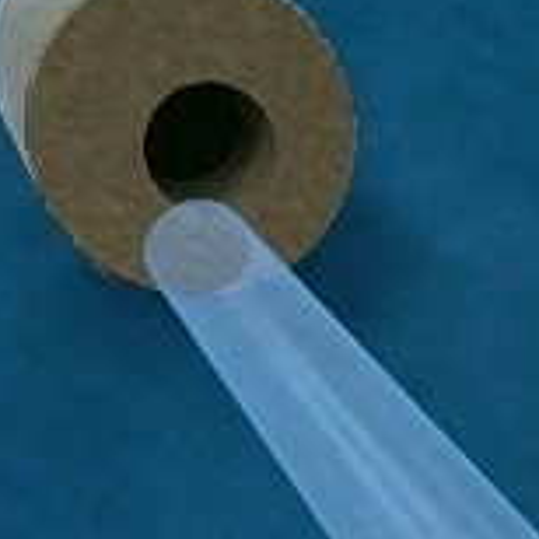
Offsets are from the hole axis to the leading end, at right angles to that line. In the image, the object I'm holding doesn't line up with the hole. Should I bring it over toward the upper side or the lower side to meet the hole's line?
upper
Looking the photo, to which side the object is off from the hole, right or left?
Left
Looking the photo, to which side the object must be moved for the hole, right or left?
Right
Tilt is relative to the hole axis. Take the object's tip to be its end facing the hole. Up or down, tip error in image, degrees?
Up 3°
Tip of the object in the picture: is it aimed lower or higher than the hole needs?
higher
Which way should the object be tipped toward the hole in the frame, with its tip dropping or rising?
dropping
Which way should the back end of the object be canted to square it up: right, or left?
It should be canted left.
